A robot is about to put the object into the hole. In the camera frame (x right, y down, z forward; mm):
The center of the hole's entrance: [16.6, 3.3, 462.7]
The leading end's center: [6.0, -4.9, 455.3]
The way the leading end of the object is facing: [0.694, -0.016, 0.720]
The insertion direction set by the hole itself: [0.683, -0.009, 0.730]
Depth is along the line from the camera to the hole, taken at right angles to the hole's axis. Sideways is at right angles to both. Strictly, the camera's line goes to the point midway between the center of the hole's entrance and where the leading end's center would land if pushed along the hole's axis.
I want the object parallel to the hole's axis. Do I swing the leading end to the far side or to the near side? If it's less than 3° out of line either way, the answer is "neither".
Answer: neither
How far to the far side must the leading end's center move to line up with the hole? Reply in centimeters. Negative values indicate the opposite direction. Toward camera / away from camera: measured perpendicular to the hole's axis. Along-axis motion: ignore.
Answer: -0.26
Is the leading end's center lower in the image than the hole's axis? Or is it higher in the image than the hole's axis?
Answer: Higher
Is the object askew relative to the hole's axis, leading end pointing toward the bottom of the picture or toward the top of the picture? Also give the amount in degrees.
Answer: Up, 0.4°
